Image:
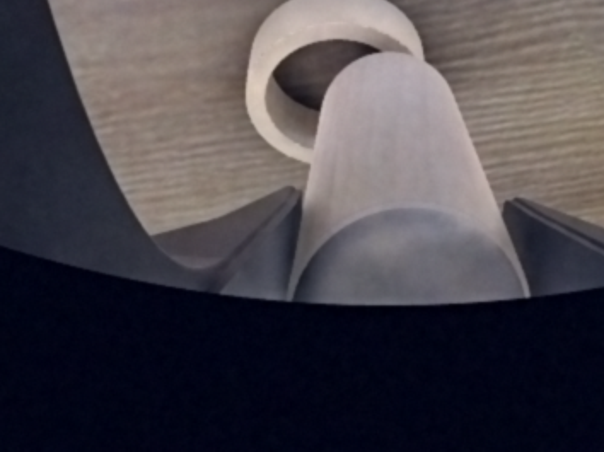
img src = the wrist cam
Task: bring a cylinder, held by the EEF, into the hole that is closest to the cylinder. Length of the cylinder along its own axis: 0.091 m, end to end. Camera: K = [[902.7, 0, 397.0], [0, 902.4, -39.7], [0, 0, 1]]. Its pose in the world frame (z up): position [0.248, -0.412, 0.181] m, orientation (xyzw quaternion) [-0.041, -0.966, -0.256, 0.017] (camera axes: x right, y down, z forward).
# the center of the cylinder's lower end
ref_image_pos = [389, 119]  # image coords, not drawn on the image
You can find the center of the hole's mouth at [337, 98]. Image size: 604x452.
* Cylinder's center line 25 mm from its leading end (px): [392, 154]
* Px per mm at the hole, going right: 4.4
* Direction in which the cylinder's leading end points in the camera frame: [-0.03, -0.10, 0.99]
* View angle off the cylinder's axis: 15.6°
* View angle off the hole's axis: 38.2°
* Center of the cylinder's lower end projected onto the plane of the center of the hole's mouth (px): [387, 95]
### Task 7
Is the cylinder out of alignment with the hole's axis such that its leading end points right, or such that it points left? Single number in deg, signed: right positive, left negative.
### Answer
0.7
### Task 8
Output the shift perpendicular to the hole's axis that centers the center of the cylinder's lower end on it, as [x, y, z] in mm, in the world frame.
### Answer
[11.6, -0.5, 0.0]
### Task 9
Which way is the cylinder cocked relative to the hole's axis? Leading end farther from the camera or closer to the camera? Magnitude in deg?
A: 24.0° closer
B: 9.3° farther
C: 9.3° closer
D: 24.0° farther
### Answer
D
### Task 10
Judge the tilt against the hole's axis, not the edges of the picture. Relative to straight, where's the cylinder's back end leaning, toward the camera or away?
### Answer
It's leaning toward the camera.
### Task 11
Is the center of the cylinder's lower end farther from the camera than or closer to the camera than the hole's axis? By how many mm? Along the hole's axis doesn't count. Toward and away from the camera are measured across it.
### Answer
0.3 mm closer
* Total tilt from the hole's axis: 24.0°
